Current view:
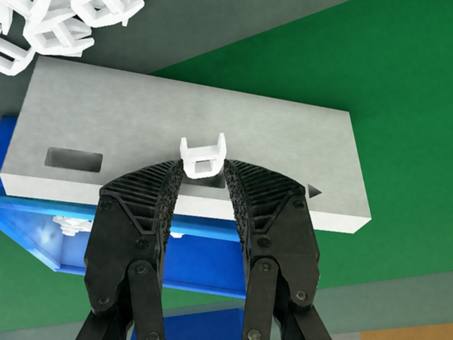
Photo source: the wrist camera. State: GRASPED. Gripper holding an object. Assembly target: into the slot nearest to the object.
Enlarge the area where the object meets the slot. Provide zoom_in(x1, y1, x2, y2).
zoom_in(140, 110, 250, 220)
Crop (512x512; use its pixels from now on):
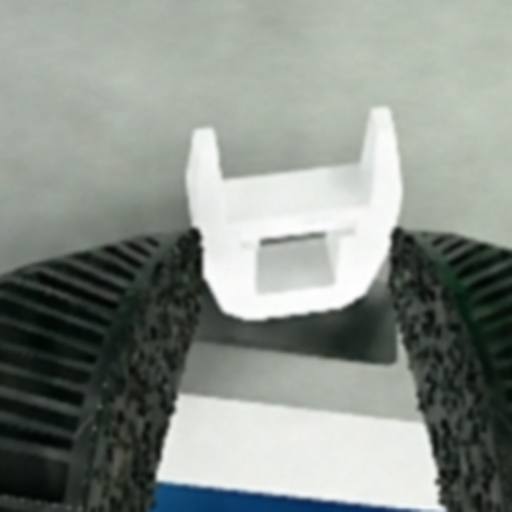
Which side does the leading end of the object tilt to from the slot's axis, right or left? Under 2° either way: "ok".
Right
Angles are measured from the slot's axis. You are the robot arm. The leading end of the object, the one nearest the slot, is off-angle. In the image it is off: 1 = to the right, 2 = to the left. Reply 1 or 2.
1
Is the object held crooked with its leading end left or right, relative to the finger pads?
Left
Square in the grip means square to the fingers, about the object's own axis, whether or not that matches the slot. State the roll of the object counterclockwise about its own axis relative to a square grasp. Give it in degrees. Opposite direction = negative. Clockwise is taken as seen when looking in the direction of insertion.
+10
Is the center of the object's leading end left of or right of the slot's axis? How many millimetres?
Left, 0.4 mm
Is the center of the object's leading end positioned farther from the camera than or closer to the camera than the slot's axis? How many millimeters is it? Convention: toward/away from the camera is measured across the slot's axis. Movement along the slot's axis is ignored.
Closer, 0.4 mm
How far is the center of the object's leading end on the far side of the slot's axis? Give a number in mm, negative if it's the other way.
-0.4
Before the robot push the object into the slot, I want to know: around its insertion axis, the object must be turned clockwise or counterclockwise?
Clockwise
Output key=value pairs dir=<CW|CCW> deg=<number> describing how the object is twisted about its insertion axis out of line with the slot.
dir=CCW deg=11
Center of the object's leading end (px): (290, 292)
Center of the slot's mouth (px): (286, 309)
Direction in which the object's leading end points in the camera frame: [-0.07, 0.54, 0.84]
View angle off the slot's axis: 33°
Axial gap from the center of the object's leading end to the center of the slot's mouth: 4.3 mm
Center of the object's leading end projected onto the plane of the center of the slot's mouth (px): (282, 311)
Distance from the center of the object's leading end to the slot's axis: 0.5 mm
